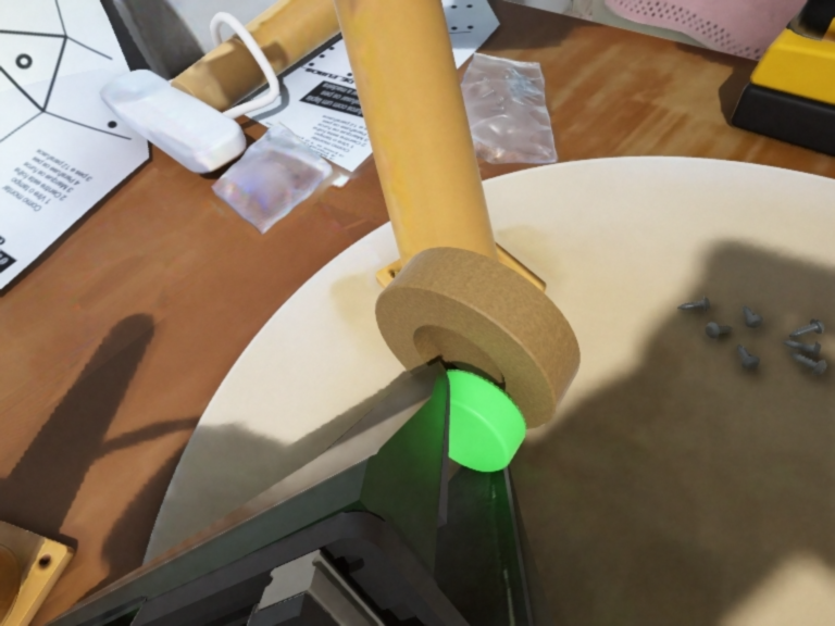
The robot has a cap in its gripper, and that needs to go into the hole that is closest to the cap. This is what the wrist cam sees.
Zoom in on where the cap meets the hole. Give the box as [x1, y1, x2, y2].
[350, 200, 660, 510]
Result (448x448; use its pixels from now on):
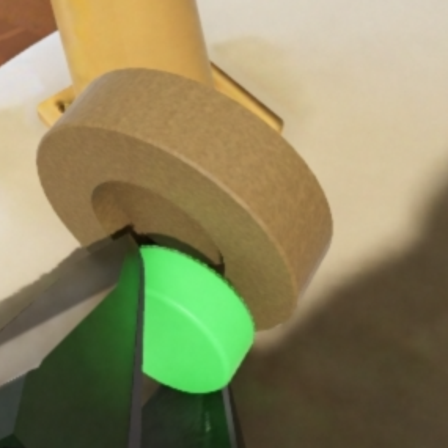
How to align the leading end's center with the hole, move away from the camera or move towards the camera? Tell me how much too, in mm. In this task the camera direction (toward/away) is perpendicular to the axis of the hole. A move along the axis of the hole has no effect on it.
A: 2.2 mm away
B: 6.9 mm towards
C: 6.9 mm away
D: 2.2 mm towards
D
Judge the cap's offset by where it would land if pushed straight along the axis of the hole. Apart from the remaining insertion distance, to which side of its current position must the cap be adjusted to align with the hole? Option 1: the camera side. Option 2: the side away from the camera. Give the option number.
1
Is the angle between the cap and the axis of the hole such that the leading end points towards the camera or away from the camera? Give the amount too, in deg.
Away, 7.9°
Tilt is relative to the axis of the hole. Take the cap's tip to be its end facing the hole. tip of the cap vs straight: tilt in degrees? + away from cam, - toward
+7.9°
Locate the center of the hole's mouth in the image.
(155,236)
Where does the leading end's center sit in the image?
(184,302)
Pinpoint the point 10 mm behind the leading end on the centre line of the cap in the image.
(161,336)
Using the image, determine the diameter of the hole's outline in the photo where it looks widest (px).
156 px
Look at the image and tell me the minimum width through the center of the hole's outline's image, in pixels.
68 px
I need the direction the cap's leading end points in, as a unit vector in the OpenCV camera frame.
[0.55, -0.61, 0.58]
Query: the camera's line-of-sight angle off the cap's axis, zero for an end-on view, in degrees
58.8°
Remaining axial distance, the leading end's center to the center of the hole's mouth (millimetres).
8.2 mm
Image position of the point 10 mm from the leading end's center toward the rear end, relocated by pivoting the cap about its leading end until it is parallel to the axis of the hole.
(160,339)
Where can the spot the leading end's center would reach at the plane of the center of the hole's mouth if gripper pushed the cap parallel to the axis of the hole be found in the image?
(202,274)
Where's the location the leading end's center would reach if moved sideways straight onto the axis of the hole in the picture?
(136,263)
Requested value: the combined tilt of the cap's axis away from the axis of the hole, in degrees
8.0°
